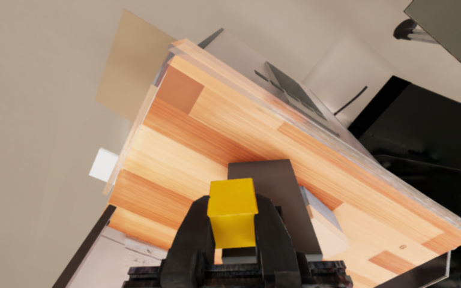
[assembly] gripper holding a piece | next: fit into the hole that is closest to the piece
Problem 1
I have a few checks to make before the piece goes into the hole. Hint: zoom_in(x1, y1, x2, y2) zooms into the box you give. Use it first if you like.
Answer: zoom_in(160, 98, 350, 288)
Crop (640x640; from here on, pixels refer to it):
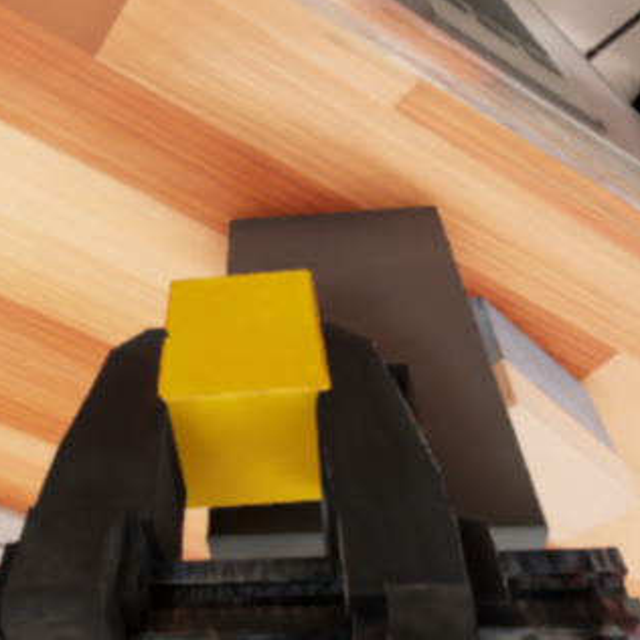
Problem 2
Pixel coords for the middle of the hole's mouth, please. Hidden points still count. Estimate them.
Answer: (350, 424)
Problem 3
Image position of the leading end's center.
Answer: (256, 436)
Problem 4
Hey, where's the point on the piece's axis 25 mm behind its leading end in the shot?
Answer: (243, 344)
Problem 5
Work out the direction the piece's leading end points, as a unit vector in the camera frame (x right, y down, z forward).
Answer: [0.10, 0.86, 0.50]
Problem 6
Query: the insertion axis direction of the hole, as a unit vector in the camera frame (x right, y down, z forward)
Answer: [0.11, 0.85, 0.51]
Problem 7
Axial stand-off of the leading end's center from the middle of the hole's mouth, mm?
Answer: 4 mm
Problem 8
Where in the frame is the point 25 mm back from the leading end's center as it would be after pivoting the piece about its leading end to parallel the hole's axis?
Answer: (242, 345)
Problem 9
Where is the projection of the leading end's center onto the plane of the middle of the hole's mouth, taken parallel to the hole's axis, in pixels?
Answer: (258, 449)
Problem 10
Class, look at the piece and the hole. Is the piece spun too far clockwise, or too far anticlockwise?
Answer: anticlockwise
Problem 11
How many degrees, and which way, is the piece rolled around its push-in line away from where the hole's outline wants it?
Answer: 2° counterclockwise.
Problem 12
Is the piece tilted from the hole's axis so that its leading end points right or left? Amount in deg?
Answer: Left, 1°
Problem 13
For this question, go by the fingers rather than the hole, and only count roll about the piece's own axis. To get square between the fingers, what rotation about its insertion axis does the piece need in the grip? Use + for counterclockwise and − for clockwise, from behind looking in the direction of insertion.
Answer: -2°
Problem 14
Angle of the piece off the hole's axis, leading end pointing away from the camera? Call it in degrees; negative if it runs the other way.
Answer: -1
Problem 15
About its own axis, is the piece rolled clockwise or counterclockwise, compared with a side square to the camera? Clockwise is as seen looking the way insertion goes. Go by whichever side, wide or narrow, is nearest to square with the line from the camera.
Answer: Clockwise
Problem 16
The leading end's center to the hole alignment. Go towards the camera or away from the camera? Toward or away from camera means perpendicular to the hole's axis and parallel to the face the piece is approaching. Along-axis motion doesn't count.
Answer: Away
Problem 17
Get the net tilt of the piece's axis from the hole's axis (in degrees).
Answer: 1°
